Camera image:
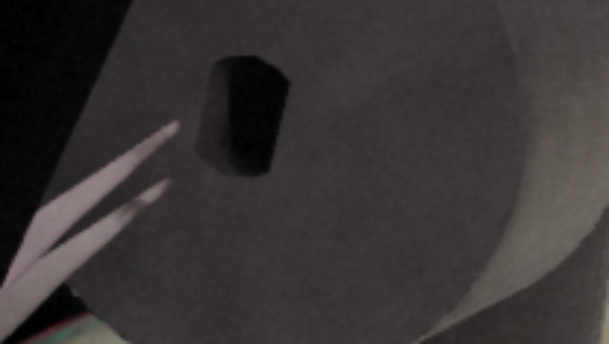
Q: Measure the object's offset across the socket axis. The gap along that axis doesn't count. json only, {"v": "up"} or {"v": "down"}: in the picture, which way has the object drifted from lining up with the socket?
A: {"v": "down"}
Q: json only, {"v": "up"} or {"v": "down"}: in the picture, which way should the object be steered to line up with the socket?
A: {"v": "up"}
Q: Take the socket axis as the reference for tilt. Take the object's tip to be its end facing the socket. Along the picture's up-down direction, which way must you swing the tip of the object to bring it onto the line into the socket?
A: Downward
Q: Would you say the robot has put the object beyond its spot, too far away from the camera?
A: Yes
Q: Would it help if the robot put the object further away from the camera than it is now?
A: No
